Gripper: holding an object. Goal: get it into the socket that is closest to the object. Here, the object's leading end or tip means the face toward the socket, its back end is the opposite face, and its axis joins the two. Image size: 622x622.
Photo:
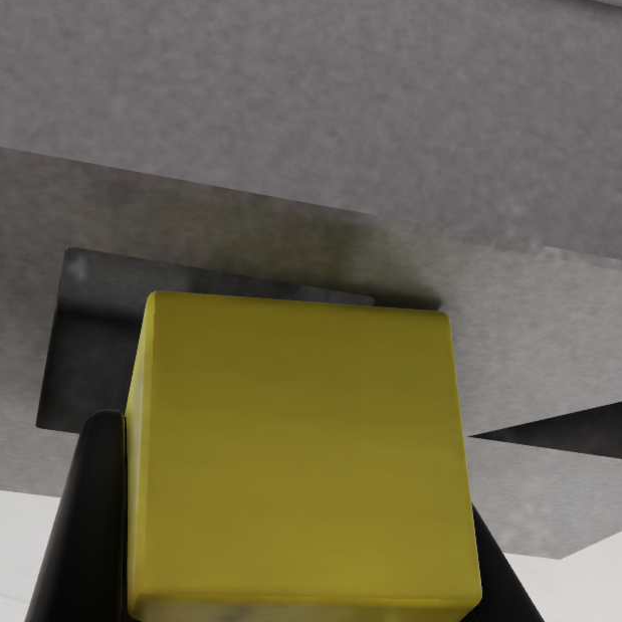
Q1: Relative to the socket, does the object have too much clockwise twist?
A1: No.
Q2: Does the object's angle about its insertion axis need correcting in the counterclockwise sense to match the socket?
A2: No.
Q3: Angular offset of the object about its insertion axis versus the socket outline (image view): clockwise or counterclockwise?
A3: counterclockwise
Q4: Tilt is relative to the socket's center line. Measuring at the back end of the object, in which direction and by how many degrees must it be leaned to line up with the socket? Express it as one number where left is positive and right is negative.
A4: +5°
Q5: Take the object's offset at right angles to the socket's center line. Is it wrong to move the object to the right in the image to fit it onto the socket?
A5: Yes
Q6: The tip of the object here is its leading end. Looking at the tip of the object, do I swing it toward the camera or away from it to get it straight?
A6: Toward
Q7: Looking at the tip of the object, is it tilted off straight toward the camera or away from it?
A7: Away
